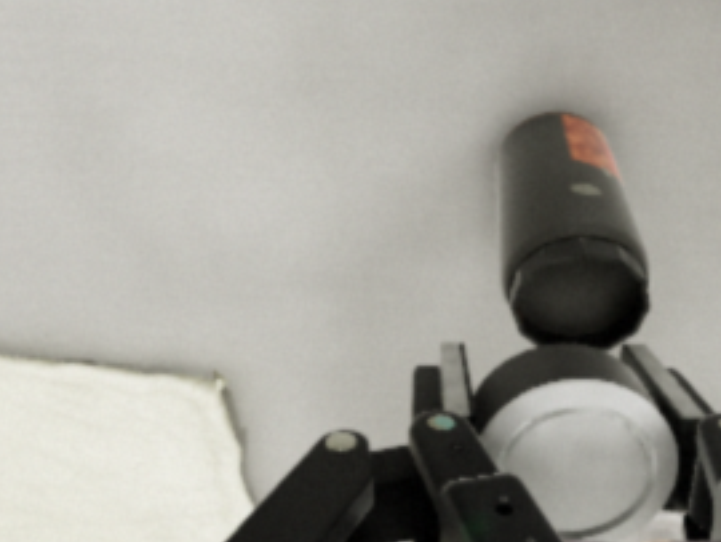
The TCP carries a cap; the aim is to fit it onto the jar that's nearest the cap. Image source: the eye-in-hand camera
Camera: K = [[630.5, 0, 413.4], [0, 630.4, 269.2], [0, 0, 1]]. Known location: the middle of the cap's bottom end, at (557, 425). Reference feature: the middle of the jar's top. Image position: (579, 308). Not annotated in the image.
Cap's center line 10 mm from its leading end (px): (567, 453)

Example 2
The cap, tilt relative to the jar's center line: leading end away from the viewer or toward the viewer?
Away

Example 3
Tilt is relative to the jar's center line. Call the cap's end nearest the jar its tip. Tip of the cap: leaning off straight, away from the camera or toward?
Away
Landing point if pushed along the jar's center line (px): (544, 321)

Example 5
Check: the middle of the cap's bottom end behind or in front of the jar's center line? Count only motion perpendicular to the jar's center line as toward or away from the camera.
Behind

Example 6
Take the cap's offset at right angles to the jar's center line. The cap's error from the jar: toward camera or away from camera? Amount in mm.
Away from camera, 3 mm.

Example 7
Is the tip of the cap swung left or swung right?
It's swung left.

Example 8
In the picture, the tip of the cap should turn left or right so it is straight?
right
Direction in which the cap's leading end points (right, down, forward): [0.00, -0.35, 0.94]
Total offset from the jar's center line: 10 mm
